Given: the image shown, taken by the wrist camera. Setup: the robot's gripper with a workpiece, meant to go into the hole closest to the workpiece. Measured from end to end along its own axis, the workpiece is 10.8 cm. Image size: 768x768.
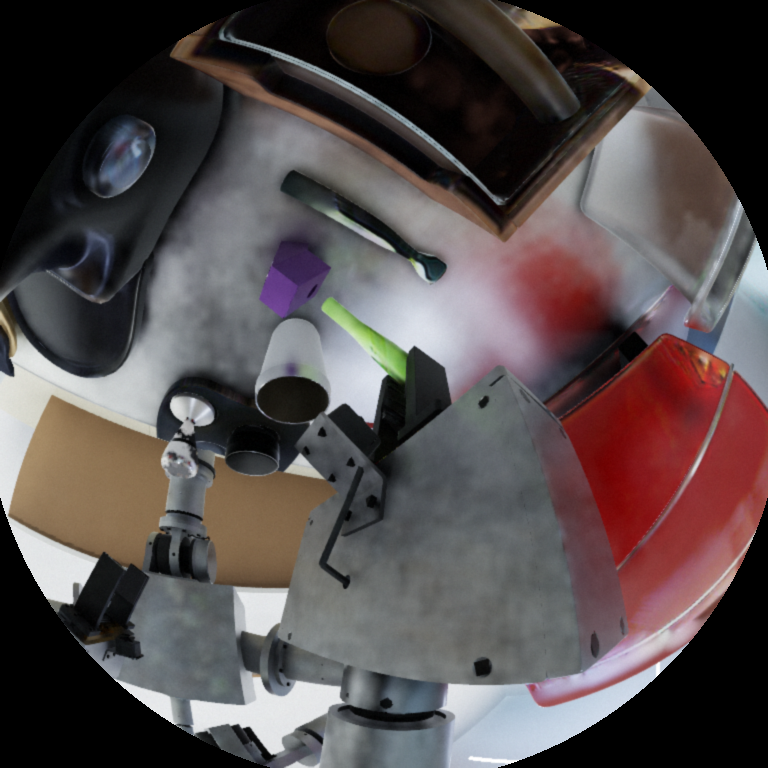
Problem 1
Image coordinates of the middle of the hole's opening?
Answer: (312, 291)
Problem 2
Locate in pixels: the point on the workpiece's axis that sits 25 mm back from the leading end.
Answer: (351, 324)
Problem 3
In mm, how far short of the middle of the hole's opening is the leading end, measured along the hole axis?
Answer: 11.0 mm
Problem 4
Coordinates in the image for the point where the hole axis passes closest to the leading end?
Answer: (324, 300)
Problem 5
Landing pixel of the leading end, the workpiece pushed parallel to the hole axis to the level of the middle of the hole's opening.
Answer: (312, 292)
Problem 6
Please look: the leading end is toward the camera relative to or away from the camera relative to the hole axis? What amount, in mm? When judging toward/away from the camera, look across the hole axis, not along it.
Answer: Unclear from this view: somewhere between 6.0 mm toward and 7.0 mm away. A closer look or another angle would help.
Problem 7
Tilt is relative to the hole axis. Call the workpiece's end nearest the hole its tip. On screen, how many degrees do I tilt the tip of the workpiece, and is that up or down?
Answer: 1.5°, down
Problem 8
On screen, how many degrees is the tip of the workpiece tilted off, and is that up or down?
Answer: 1.5°, up
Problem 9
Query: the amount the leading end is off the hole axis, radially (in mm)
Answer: 3.1
